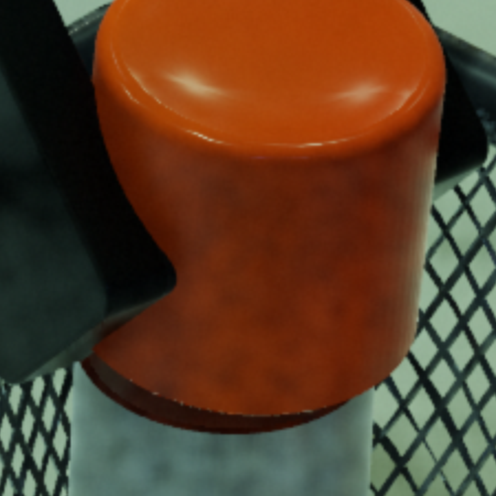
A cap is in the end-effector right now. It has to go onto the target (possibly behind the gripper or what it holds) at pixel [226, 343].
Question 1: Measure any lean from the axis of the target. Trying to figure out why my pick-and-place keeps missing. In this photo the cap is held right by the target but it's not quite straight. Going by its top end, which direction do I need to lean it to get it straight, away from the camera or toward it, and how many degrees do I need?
Away from the camera, 3°
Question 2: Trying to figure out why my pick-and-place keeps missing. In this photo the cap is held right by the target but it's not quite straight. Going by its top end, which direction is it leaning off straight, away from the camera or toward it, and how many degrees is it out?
Toward the camera, 3°
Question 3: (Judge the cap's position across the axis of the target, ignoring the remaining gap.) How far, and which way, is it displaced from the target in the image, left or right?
1.2 mm right
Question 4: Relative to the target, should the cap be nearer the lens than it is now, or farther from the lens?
Farther
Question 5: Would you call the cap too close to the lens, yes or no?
Yes
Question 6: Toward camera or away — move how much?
1.2 mm away from the camera.
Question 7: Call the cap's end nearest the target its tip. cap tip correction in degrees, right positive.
3
